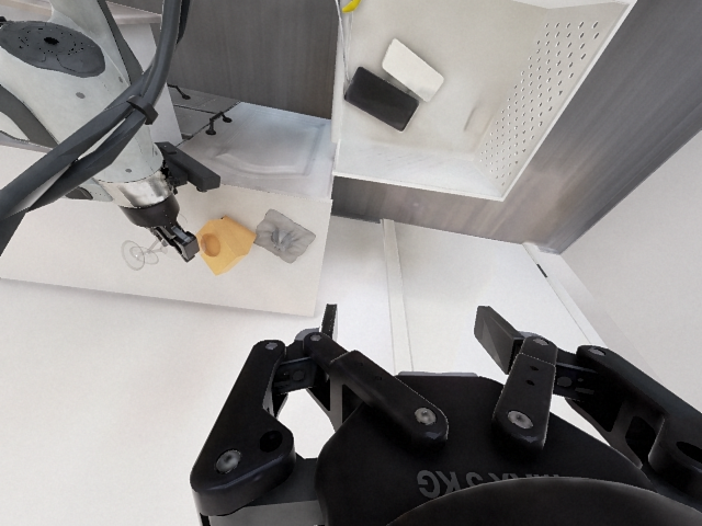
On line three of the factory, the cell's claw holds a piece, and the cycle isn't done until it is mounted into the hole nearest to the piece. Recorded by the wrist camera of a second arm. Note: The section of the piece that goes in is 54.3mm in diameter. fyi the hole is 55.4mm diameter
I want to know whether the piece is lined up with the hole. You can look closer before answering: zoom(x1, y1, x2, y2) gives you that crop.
zoom(100, 170, 230, 300)
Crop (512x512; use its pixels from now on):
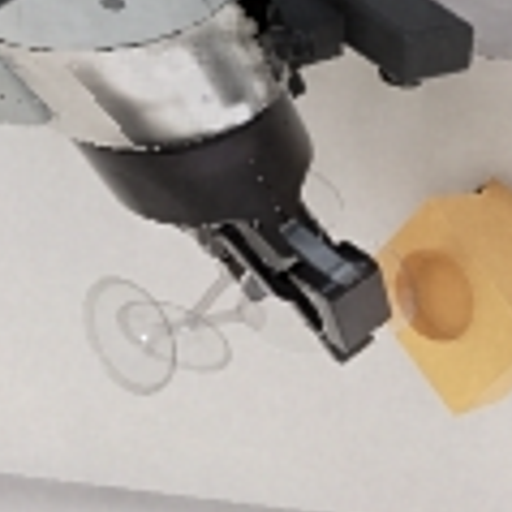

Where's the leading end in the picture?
[380, 286]

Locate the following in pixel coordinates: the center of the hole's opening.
[434, 295]

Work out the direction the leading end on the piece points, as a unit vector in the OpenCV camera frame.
[0.29, -0.24, 0.93]

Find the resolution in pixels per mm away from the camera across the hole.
1.4

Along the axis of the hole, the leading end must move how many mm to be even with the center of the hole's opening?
Can't tell exactly from this far: roughly 0 to 50 mm. A closer look would help.

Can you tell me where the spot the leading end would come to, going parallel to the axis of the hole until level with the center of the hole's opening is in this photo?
[406, 282]
